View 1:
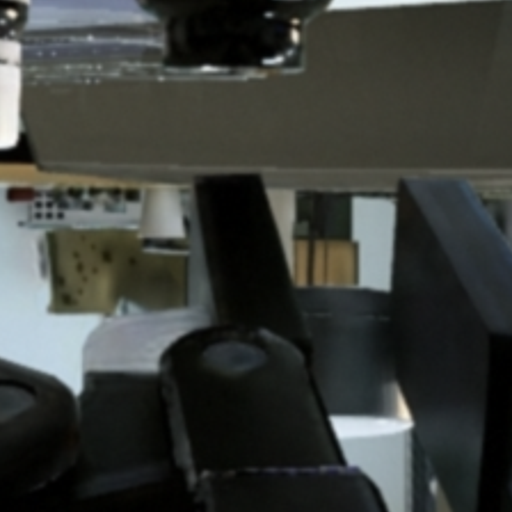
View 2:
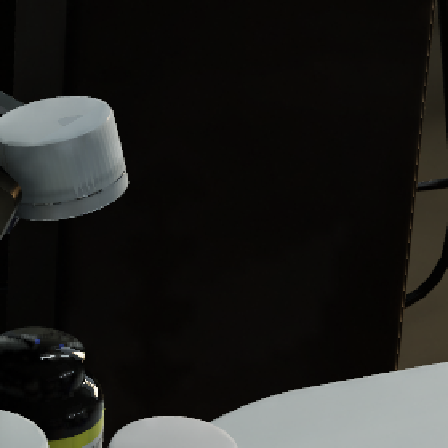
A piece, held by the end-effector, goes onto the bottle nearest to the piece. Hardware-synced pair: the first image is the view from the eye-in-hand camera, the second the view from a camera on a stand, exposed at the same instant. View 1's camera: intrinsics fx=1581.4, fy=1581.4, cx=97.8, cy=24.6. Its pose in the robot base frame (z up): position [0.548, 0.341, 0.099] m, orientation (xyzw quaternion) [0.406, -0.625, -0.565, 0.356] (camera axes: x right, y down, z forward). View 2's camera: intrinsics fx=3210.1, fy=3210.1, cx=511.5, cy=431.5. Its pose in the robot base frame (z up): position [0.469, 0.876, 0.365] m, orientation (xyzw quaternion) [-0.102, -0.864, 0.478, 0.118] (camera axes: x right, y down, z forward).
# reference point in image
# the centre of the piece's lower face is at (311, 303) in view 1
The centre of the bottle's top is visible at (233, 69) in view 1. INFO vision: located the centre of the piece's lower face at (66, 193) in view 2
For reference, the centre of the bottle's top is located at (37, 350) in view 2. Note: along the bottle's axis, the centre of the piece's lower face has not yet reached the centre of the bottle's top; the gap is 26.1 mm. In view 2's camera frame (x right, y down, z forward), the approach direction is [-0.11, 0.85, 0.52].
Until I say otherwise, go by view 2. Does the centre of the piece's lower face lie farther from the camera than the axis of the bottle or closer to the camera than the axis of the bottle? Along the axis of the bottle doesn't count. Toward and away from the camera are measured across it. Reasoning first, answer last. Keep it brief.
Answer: View 2: leading end at (66, 193), bottle at (37, 350)
View 1: leading end at (311, 303), bottle at (233, 69)
Let g be the gap along the axis, d the offset away from view 2's camera, and s the offset to the right in view 2
s ≈ 3.9 mm
In view 2 it looks 26.8 mm out along the axis: 0.86 g + 0.5 d = 26.8
In view 1 it looks 8.9 mm across the axis (right is positive): 0.99 d + 0.16 s = 8.9
Solving: g = 26.3 mm, d = 8.4 mm
Answer: Farther
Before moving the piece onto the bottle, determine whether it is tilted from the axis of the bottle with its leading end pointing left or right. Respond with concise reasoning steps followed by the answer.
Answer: Leading end at (66, 193)
10 mm back along its center line: (54, 140)
If it were straight, that would be at (68, 141)
The difference has a component of 13.9 px left
At about 5.99 px/mm, that's 13.9 / 5.99 = 2.3 mm
Its rear end leans asin(2.3 / 10) = 13° that way, so its leading end points right
Answer: Right
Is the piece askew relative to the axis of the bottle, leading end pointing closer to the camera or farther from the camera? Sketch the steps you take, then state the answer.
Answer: Leading end at (66, 193)
10 mm back along its center line: (54, 140)
If it were straight, that would be at (68, 141)
The difference has a component of 1.9 px farther from the camera
At about 2.66 px/mm, that's 1.9 / 2.66 = 0.7 mm
Its rear end leans asin(0.7 / 10) = 4° that way, so its leading end points closer to the camera
Answer: Closer
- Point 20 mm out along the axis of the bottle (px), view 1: (232, 247)
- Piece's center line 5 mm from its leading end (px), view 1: (313, 347)
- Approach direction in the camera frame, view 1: [0.01, -0.99, 0.11]
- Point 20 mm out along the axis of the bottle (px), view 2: (41, 247)
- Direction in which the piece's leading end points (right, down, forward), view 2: [0.13, 0.87, 0.47]
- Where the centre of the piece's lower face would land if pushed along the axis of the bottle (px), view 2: (61, 326)
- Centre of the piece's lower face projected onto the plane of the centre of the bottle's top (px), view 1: (311, 71)
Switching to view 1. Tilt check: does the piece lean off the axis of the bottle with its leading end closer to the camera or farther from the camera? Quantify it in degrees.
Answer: Farther, 14°
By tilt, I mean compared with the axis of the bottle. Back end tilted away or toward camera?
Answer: toward
